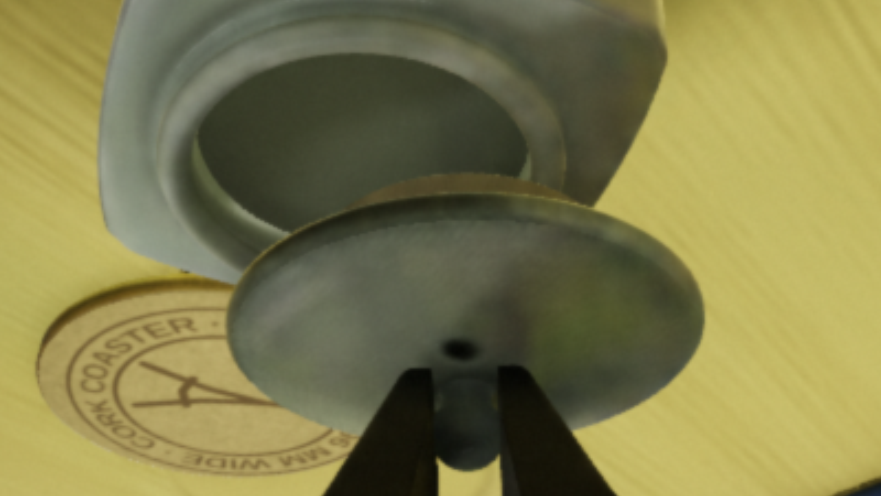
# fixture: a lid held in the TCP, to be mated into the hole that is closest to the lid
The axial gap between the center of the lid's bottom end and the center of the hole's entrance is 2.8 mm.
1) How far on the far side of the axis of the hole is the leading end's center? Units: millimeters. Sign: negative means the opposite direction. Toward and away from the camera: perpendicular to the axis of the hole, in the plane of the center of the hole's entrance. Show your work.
Leading end at (461, 261), hole at (363, 189)
Gap along the axis ≈ 2.8 mm
Pushed straight in, it lands at (461, 243)
Its miss has a component of 54.6 px further from the camera
Scale that way ≈ 5.34 px/mm
Offset = 54.6 / 5.34 = 10.2 mm
So: +10.2
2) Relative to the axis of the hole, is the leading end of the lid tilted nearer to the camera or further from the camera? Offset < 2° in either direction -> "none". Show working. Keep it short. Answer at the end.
Leading end at (461, 261)
20 mm back along its center line: (466, 410)
If it were straight, that would be at (467, 402)
The difference has a component of 8.0 px further from the camera
At about 4.61 px/mm, that's 8.0 / 4.61 = 1.7 mm
Its tail end leans asin(1.7 / 20) = 5° that way, so its leading end points nearer to the camera
So: Nearer
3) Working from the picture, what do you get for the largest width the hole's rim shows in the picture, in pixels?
350 px
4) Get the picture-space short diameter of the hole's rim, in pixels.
233 px
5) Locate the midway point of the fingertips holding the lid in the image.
(466, 408)
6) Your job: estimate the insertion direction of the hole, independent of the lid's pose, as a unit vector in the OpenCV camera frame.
[-0.01, -0.75, 0.67]
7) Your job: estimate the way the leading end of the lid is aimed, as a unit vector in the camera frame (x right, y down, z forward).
[-0.01, -0.80, 0.60]
